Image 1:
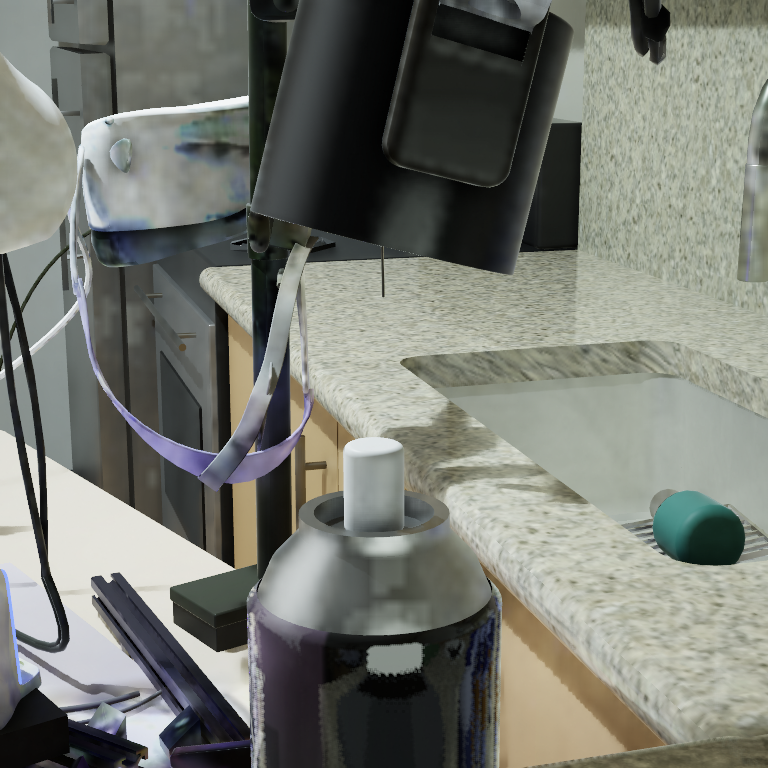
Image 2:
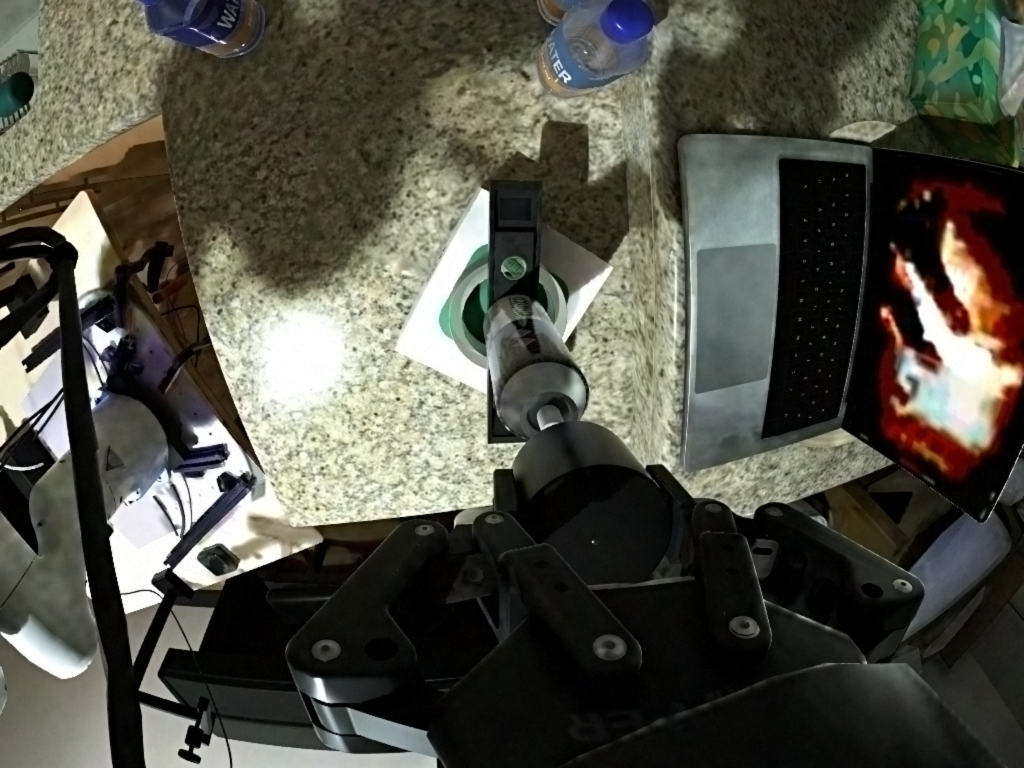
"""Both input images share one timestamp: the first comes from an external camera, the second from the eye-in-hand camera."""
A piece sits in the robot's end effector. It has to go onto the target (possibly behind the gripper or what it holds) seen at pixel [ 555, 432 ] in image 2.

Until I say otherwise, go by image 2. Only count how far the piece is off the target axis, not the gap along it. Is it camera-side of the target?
Yes.
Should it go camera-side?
No.
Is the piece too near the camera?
Yes
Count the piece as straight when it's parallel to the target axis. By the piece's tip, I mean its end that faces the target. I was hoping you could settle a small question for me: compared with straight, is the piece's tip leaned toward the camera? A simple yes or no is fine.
No
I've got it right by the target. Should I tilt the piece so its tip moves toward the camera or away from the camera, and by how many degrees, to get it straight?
Tip toward the camera, 16°
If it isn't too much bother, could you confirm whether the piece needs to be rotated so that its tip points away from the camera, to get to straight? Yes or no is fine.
No
